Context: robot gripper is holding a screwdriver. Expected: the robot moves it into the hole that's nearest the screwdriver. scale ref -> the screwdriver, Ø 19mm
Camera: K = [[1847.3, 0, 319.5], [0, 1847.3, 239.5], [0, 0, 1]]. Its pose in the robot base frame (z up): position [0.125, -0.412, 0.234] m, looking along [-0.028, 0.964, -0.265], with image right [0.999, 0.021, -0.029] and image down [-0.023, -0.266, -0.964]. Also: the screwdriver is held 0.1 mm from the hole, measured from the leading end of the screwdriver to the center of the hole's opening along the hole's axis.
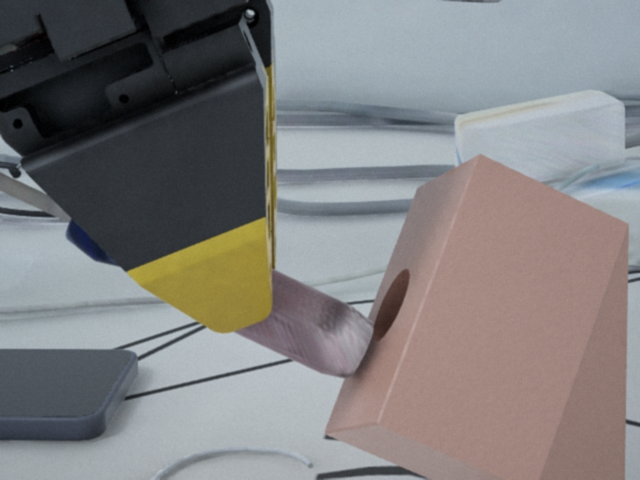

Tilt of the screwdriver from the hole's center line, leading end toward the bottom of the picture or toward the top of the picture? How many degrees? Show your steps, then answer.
Leading end at (365, 353)
50 mm back along its center line: (190, 270)
If it were straight, that would be at (190, 276)
The difference has a component of 4.9 px toward the top of the picture
At about 3.92 px/mm, that's 4.9 / 3.92 = 1.3 mm
Its back end leans asin(1.3 / 50) = 1° that way, so its leading end points toward the bottom of the picture
Answer: 1° down
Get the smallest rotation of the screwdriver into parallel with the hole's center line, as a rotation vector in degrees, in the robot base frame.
[3, 1, 7]
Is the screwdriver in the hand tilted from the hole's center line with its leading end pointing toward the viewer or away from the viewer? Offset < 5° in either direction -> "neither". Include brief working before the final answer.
Leading end at (365, 353)
50 mm back along its center line: (190, 270)
If it were straight, that would be at (190, 276)
The difference has a component of 3.4 px away from the viewer
At about 0.54 px/mm, that's 3.4 / 0.54 = 6.3 mm
Its back end leans asin(6.3 / 50) = 7° that way, so its leading end points toward the viewer
Answer: Toward
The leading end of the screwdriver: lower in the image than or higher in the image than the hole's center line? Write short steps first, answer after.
Leading end at (365, 353), hole at (391, 305)
Gap along the axis ≈ 0.1 mm
Pushed straight in, it lands at (365, 353)
Its miss has a component of 54.3 px toward the bottom of the picture
Scale that way ≈ 3.88 px/mm
Offset = 54.3 / 3.88 = 14.0 mm
Answer: Lower
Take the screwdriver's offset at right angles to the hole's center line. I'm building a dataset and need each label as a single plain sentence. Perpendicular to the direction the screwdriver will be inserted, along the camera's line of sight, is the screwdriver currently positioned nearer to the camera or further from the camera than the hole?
It is positioned further from the camera.
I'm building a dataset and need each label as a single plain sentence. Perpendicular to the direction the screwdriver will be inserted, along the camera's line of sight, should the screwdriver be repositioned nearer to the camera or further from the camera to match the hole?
It should be repositioned nearer to the camera.
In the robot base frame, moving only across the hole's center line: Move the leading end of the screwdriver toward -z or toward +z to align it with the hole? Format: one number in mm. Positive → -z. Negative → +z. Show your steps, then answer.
Move toward the bottom of the picture ≈ -14.0 mm, along [-0.43, -0.28, -0.86]
Move away from the viewer ≈ -4.1 mm, along [-0.22, 0.95, -0.21]
z: -14.0 × -0.86 + -4.1 × -0.21 = 12.9 mm
Answer: -12.9
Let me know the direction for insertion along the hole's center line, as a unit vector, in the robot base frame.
[0.88, 0.10, -0.47]
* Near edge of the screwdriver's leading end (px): (368, 355)
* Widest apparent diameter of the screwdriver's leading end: 60 px
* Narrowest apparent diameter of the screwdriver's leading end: 7 px
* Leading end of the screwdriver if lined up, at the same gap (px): (390, 305)
